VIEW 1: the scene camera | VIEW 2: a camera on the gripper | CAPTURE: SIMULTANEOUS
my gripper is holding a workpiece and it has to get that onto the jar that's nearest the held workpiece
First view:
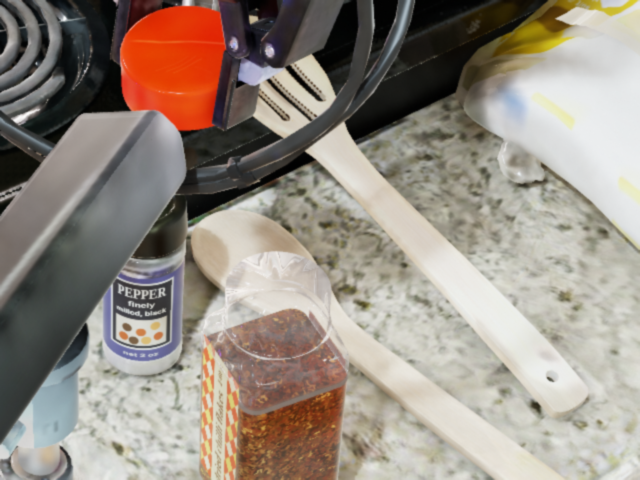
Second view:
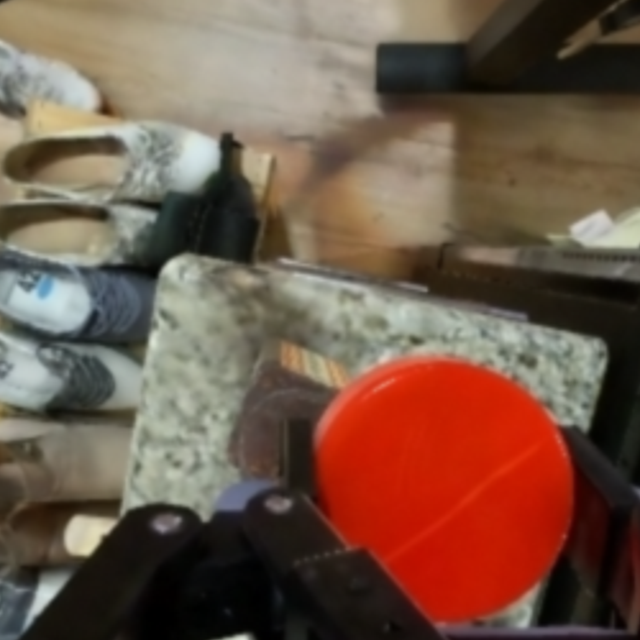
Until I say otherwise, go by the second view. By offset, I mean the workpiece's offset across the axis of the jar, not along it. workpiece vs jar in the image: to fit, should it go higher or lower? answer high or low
low

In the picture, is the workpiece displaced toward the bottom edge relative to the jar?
No

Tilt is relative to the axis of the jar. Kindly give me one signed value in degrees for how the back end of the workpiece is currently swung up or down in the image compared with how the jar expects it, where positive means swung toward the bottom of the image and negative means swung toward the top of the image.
-6°

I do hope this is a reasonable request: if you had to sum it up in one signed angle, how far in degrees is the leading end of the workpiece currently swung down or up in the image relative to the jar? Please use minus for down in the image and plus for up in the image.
-6°
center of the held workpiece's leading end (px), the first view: (187, 85)
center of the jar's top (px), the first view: (278, 288)
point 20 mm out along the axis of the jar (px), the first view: (281, 257)
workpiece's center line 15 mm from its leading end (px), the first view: (186, 60)
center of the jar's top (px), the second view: (297, 460)
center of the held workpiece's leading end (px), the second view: (424, 474)
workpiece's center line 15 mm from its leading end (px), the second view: (436, 488)
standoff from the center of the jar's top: 126.9 mm
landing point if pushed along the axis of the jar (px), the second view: (369, 376)
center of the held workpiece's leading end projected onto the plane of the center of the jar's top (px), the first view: (180, 296)

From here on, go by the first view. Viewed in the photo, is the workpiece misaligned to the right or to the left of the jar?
Left

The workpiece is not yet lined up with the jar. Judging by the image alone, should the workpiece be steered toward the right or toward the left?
Toward the right
